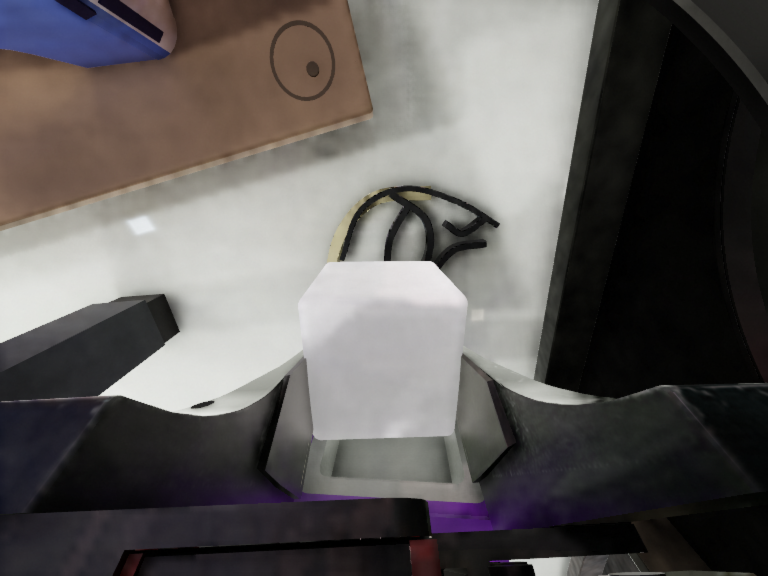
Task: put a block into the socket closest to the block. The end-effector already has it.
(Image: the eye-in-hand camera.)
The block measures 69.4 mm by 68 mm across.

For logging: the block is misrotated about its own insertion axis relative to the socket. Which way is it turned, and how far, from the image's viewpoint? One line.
counterclockwise 5 degrees
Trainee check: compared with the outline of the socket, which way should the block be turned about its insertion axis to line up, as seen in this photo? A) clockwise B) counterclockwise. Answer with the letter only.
A
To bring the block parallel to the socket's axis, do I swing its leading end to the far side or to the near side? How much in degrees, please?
3° to the far side
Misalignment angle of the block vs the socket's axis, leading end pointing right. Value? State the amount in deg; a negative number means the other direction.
0
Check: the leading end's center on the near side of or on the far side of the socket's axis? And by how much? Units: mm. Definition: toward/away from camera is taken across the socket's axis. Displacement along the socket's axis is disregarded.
6 mm to the far side
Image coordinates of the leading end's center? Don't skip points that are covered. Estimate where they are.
[382, 393]
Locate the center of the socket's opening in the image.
[392, 419]
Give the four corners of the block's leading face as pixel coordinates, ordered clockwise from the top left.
[334, 362], [427, 360], [453, 438], [314, 442]
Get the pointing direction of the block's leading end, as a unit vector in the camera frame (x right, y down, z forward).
[0.00, 0.95, 0.32]
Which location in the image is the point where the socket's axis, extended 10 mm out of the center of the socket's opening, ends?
[392, 406]
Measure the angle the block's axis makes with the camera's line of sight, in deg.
50
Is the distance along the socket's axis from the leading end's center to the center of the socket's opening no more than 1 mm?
No
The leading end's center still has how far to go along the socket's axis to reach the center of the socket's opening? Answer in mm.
15 mm
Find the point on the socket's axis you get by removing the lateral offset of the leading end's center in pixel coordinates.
[392, 400]
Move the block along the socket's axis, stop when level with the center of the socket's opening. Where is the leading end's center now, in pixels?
[382, 411]
